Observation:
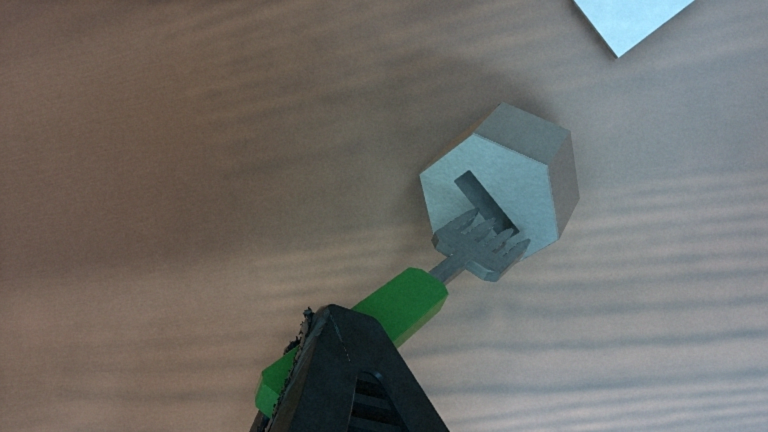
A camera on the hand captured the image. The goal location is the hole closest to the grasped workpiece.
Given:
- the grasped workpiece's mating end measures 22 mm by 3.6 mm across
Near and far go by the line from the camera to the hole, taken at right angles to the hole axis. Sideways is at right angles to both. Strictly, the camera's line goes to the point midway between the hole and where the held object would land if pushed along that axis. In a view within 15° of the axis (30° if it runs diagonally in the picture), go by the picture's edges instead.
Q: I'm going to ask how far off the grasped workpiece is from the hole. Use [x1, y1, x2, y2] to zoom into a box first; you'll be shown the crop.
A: [330, 80, 650, 400]
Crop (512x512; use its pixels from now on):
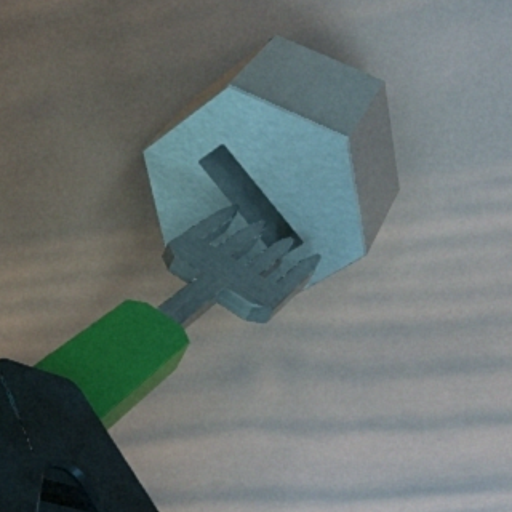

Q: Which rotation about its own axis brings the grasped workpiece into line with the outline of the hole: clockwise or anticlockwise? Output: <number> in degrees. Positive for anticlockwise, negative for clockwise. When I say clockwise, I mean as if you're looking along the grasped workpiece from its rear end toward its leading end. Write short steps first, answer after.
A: Across its leading end, its midline runs from (231, 209) to (319, 263)
Matched to the hole, that would run from (245, 193) to (303, 279)
So it's rolled about 27° anticlockwise
Final answer: -27

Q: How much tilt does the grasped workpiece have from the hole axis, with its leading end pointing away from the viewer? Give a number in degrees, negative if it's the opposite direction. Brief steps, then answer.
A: Leading end at (274, 236)
50 mm back along its center line: (164, 324)
If it were straight, that would be at (181, 377)
The difference has a component of 29.7 px toward the viewer
At about 4.77 px/mm, that's 29.7 / 4.77 = 6.2 mm
Its rear end leans asin(6.2 / 50) = 7° that way, so its leading end points away from the viewer
Final answer: 7

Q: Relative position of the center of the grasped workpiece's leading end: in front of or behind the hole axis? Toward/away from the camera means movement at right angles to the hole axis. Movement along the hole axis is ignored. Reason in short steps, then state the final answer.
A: Leading end at (274, 236), hole at (250, 202)
Gap along the axis ≈ 2.9 mm
Pushed straight in, it lands at (278, 229)
Its miss has a component of 7.0 px away from the viewer
Scale that way ≈ 4.28 px/mm
Offset = 7.0 / 4.28 = 1.6 mm
Final answer: behind

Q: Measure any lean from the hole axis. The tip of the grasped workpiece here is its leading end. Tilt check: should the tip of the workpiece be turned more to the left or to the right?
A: left

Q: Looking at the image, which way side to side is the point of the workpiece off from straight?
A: Right
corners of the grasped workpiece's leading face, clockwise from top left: (234, 202), (323, 256), (315, 270), (227, 217)
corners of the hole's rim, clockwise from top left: (197, 161), (223, 142), (304, 243), (277, 259)
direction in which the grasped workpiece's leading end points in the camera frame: [0.49, -0.26, 0.83]
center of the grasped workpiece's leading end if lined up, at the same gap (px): (246, 208)
